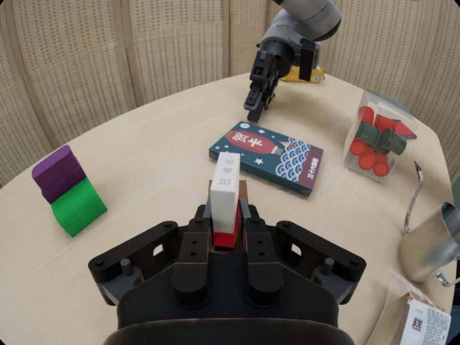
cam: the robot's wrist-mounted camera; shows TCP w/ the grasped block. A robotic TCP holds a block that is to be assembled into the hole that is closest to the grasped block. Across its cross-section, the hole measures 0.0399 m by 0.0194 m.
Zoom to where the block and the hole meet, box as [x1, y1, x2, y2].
[160, 150, 280, 270]
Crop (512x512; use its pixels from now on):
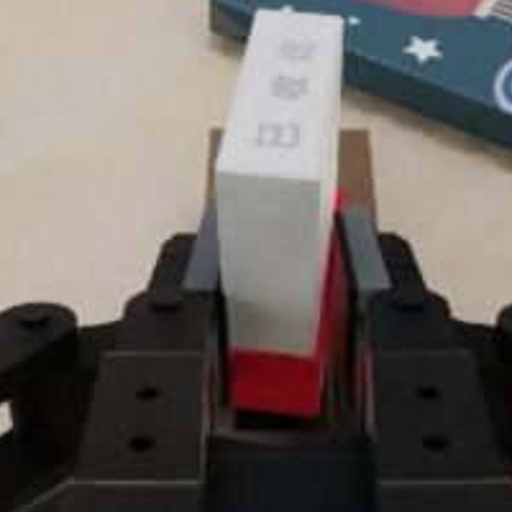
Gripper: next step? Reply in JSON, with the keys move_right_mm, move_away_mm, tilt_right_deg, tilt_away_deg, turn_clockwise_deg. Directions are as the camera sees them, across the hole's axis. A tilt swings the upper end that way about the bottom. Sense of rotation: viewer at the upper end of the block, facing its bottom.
{"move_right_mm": -0.2, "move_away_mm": -0.1, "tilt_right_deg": 0, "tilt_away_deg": -1, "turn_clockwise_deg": -8}
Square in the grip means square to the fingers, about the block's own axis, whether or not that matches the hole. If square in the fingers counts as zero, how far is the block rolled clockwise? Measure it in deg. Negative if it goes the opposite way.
8
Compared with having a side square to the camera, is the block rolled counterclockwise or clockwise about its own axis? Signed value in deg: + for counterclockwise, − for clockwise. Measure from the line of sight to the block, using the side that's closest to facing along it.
-8
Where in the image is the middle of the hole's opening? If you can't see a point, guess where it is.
(282, 341)
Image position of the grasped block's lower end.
(284, 325)
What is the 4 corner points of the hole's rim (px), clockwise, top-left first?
(237, 261), (327, 261), (334, 430), (232, 430)
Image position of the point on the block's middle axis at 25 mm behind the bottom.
(284, 253)
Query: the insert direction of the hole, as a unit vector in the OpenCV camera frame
[-0.02, 0.71, 0.70]
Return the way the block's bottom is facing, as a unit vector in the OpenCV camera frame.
[-0.02, 0.72, 0.69]
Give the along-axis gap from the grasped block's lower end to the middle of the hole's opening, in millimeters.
6.3 mm
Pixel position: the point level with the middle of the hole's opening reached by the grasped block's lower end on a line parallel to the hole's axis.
(283, 340)
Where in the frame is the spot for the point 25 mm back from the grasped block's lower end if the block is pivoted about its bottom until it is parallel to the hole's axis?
(284, 254)
